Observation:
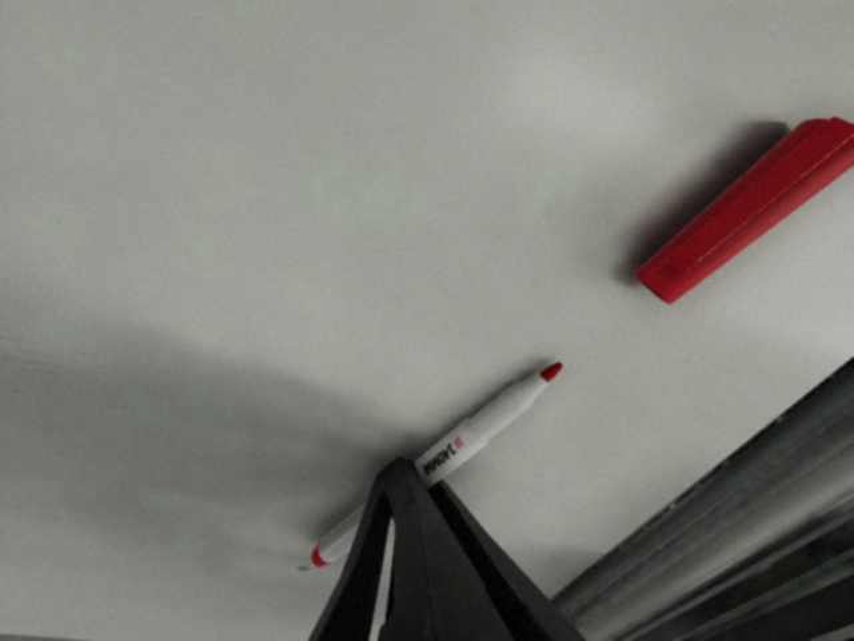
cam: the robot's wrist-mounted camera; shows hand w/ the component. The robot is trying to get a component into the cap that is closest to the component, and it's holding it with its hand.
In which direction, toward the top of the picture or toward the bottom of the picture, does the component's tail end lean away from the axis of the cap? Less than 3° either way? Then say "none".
none

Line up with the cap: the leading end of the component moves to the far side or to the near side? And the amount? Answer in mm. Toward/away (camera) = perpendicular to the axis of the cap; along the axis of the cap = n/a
Hard to tell from this view: somewhere between 18 mm to the near side and 5 mm to the far side. A closer look or another angle would help.

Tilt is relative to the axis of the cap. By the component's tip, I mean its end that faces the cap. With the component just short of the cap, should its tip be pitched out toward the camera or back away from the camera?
Out toward the camera

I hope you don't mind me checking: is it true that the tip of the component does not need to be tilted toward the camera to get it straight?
No
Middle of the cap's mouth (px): (650, 289)
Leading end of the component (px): (561, 363)
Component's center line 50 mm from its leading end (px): (448, 454)
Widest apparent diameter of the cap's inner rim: 42 px
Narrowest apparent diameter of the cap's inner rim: 2 px
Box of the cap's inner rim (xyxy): [635, 276, 667, 303]
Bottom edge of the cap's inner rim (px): (667, 303)
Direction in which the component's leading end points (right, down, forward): [0.64, -0.68, -0.37]
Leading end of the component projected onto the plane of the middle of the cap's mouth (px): (650, 290)
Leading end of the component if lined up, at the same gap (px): (559, 365)
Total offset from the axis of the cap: 4 mm
